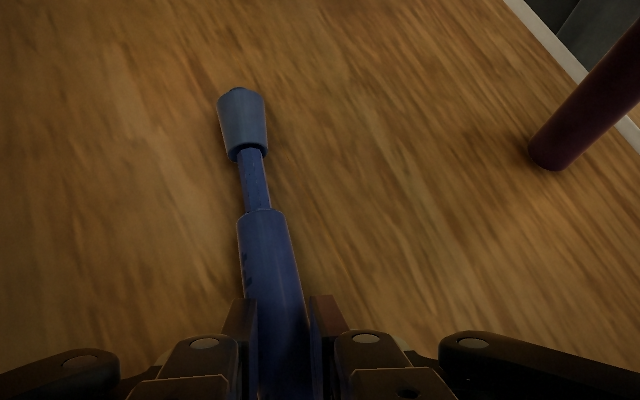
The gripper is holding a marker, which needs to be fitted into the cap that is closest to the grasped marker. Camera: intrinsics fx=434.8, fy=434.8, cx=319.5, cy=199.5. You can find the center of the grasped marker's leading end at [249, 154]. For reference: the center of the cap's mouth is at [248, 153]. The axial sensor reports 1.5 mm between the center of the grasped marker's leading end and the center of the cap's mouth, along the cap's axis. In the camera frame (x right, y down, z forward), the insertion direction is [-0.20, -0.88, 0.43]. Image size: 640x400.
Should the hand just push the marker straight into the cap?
Yes. It's lined up and straight, so slide it straight in.

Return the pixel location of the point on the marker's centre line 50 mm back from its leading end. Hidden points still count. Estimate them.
[272, 288]

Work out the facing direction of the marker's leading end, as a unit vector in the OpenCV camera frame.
[-0.21, -0.87, 0.44]

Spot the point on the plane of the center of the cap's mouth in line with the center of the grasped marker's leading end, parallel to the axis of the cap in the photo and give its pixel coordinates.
[248, 151]

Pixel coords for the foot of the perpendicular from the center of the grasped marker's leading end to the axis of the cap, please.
[248, 157]

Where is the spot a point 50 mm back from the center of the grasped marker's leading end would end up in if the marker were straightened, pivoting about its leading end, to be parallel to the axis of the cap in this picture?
[270, 289]
